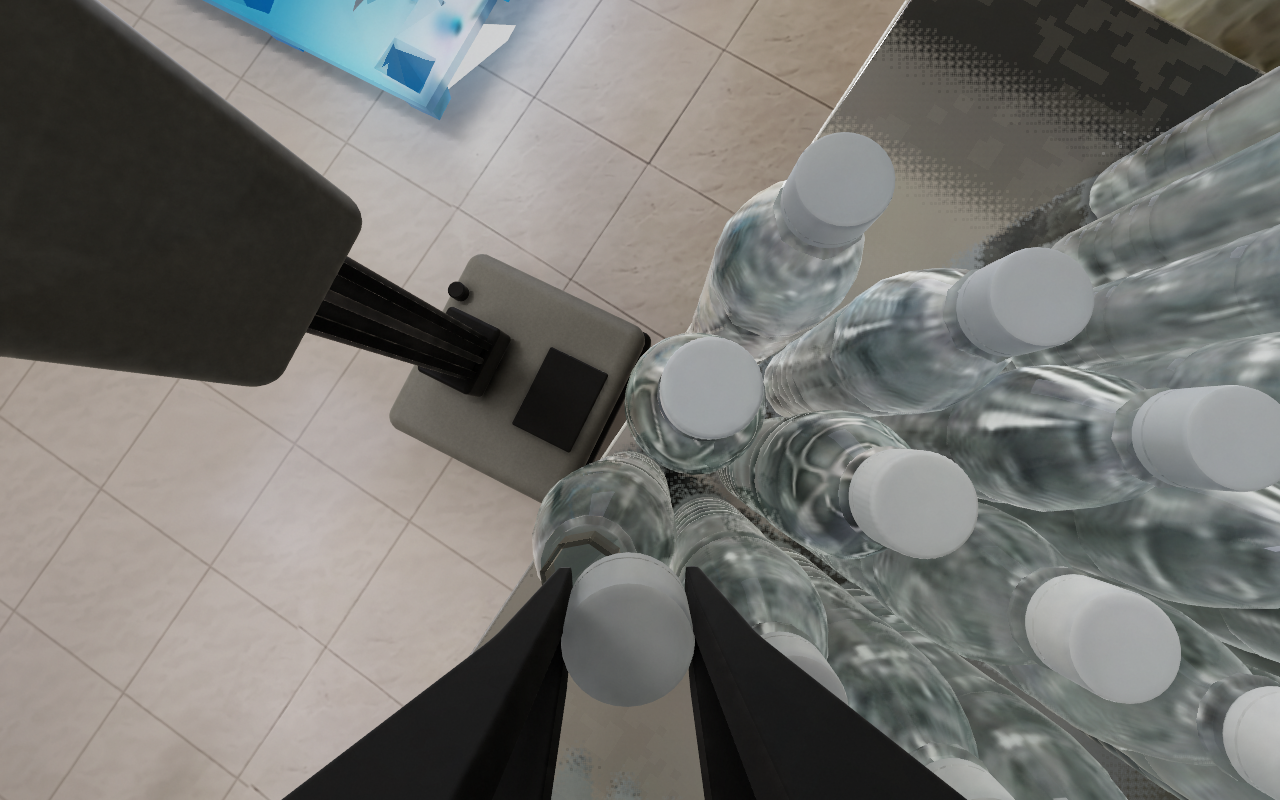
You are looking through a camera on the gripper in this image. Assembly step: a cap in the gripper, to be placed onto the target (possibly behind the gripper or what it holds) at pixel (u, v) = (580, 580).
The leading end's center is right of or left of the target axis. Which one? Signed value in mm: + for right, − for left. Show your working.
Leading end at [628, 608], target at [580, 580]
Gap along the axis ≈ 15.4 mm
Pushed straight on, it lands at [631, 587]
Its miss has a component of 50.1 px right
Scale that way ≈ 3.69 px/mm
Offset = 50.1 / 3.69 = 13.6 mm
Answer: 13.6
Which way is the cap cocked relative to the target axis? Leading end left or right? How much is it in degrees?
7 deg left
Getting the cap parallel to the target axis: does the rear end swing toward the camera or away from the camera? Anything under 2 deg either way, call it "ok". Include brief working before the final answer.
Leading end at [628, 608]
10 mm back along its center line: [628, 634]
If it were straight, that would be at [625, 626]
The difference has a component of 7.2 px away from the camera
At about 4.77 px/mm, that's 7.2 / 4.77 = 1.5 mm
Its rear end leans asin(1.5 / 10) = 9° that way, so its leading end points toward the camera
Answer: toward
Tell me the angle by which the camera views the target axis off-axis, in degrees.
19
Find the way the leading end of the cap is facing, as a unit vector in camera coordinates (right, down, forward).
[-0.03, -0.10, 0.99]
